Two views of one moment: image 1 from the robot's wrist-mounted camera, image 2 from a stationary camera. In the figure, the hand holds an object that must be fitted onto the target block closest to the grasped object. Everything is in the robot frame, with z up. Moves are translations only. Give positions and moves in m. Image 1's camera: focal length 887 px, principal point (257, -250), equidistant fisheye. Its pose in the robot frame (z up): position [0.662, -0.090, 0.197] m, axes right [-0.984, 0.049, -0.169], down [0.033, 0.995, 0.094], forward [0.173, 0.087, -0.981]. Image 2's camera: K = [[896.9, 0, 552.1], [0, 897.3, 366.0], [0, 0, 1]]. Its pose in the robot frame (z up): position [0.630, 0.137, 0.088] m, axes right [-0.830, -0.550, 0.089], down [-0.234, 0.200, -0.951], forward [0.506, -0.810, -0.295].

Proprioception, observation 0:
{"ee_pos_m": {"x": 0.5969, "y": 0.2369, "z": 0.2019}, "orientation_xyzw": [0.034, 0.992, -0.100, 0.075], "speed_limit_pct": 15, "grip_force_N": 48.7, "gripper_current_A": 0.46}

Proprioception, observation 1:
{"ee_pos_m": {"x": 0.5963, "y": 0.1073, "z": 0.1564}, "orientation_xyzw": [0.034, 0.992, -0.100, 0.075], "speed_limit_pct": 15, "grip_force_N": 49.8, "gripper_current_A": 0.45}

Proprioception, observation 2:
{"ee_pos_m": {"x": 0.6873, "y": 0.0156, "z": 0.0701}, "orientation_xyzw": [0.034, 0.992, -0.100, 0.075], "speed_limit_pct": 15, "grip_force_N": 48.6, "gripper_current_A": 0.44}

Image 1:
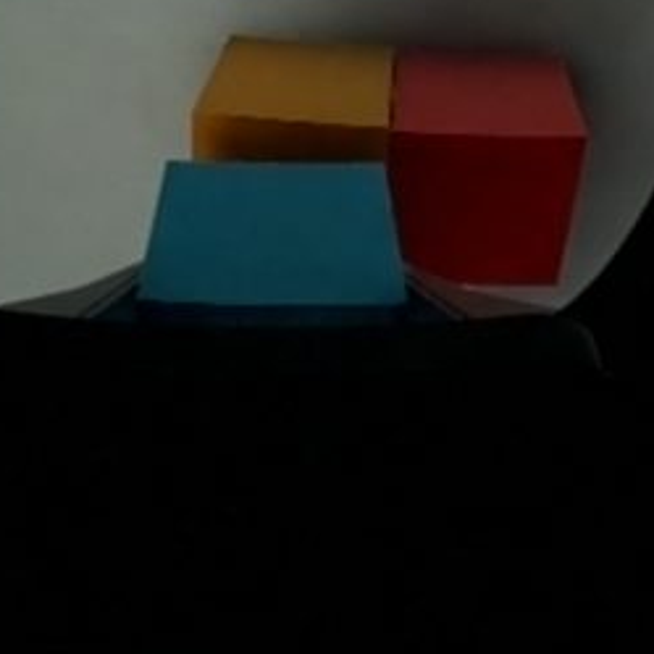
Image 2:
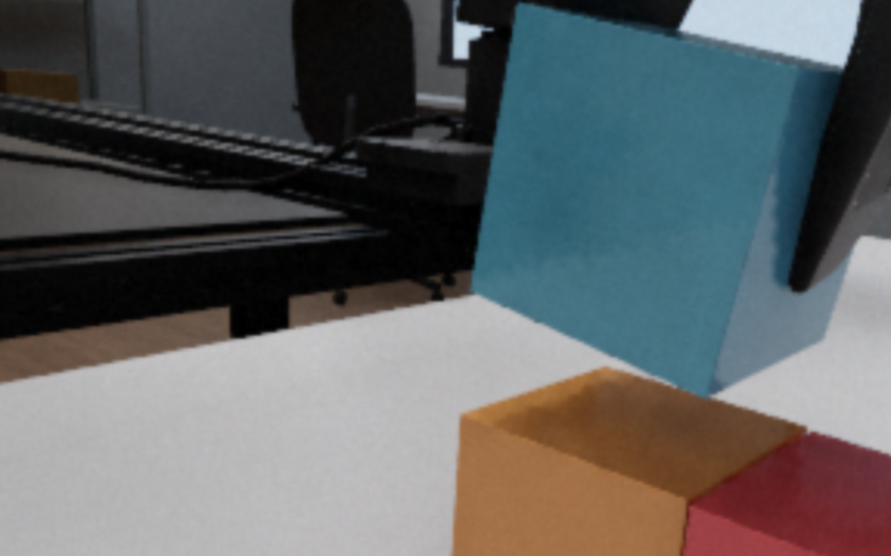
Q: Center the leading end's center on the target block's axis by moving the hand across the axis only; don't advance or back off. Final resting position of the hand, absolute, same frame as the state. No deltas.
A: {"x": 0.6874, "y": 0.0158, "z": 0.0701}

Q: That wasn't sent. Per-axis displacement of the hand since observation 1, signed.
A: {"x": 0.0910, "y": -0.0917, "z": -0.0863}

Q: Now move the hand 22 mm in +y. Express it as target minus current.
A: {"x": 0.0000, "y": 0.0220, "z": 0.0000}
